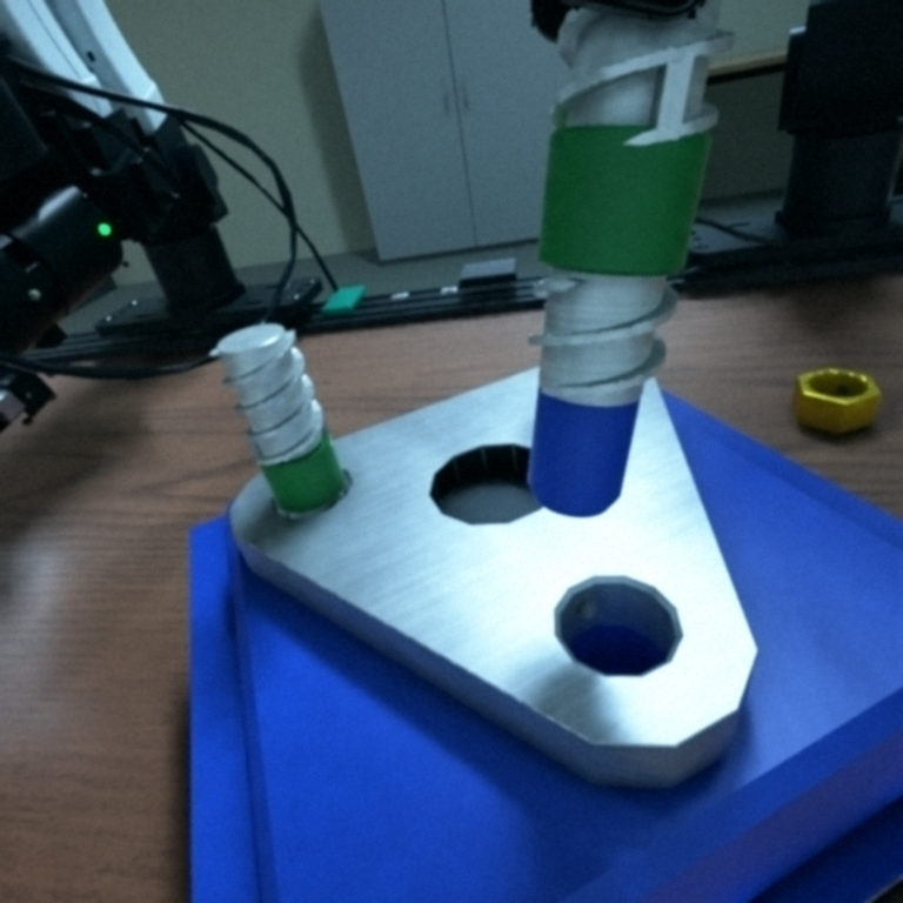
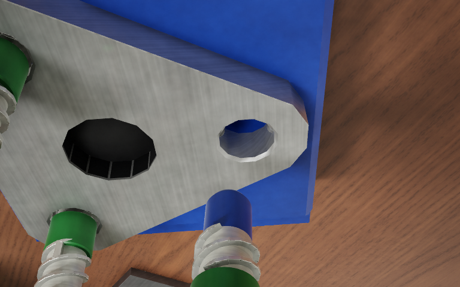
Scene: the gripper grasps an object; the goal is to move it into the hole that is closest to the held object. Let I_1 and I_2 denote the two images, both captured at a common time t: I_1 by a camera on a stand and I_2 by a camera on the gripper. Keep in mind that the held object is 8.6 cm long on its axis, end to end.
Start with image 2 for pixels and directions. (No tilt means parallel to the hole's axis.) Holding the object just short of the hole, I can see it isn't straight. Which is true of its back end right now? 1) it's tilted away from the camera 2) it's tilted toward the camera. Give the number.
2
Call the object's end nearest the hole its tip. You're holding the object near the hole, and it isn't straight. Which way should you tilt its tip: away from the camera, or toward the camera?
toward
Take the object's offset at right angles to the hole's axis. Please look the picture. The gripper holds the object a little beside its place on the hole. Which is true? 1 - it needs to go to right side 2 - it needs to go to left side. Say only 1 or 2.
1
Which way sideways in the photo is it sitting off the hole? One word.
left
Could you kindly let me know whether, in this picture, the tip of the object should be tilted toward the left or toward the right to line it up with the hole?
The tip should be tilted toward the left.
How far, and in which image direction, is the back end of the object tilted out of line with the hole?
3° to the left
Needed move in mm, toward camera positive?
3.0 mm
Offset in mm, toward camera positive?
-3.0 mm
